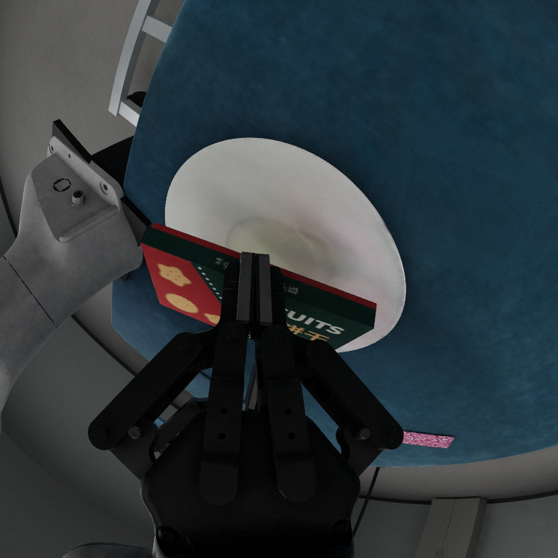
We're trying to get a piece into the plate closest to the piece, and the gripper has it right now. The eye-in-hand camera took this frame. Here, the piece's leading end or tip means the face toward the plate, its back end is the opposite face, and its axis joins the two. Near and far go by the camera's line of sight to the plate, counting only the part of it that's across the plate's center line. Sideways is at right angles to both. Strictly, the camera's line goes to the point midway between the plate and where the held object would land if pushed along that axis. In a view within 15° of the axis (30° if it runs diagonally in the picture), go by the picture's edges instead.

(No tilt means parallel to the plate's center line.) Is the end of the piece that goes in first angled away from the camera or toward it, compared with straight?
toward
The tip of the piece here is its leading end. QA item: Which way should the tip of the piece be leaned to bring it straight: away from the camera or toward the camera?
The tip should be leaned 8° away from the camera.
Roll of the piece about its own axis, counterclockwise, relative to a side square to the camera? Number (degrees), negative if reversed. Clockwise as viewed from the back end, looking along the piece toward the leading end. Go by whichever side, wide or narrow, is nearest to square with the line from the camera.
1
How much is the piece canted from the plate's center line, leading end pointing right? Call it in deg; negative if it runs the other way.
-13
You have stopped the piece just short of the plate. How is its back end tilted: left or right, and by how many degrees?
Right, 13°
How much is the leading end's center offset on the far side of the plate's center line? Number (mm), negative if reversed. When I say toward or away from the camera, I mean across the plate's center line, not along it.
-10.9
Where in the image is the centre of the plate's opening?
[267, 274]
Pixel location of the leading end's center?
[251, 294]
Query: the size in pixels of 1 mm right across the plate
1.2
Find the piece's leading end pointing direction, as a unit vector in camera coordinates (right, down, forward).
[0.28, -0.81, 0.52]
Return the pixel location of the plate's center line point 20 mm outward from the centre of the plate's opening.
[256, 290]
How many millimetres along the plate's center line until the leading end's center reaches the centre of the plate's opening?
33.6 mm
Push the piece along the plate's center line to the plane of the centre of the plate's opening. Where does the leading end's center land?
[272, 266]
